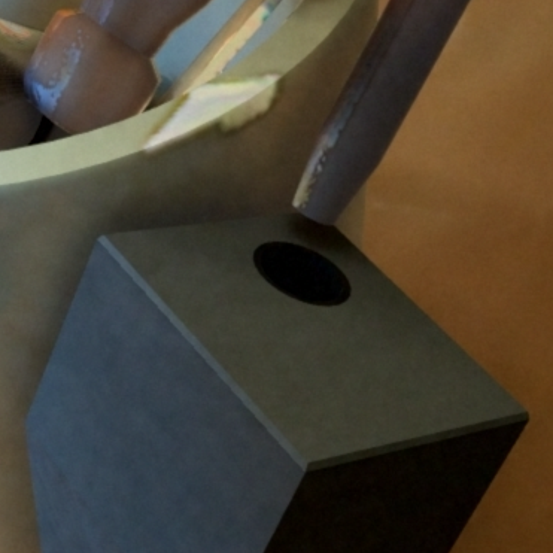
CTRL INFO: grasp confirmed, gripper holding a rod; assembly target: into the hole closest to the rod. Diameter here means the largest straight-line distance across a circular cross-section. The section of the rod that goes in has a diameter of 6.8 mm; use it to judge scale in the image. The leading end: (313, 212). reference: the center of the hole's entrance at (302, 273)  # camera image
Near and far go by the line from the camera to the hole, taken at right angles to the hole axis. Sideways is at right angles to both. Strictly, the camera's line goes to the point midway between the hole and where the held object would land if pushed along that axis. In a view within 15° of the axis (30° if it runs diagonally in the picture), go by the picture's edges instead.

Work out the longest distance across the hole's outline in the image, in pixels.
88 px
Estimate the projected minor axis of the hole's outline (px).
43 px
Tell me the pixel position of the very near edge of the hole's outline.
(292, 293)
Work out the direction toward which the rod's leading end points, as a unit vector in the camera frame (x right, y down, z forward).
[-0.40, 0.84, 0.36]
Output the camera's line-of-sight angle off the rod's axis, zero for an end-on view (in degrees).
73°
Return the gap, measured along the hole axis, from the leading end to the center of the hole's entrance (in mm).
2 mm
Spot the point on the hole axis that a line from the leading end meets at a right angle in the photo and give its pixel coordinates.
(311, 254)
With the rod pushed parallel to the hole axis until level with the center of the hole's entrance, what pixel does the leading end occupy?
(305, 231)
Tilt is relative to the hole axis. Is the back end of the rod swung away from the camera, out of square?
Yes
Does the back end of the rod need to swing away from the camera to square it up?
No
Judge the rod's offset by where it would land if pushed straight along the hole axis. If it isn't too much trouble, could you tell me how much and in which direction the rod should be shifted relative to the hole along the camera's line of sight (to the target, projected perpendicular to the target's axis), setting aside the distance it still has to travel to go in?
8 mm toward the camera
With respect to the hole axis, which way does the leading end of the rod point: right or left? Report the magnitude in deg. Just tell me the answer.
left, 3°
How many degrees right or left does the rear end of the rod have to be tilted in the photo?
3° left.
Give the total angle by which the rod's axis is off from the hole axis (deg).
11°
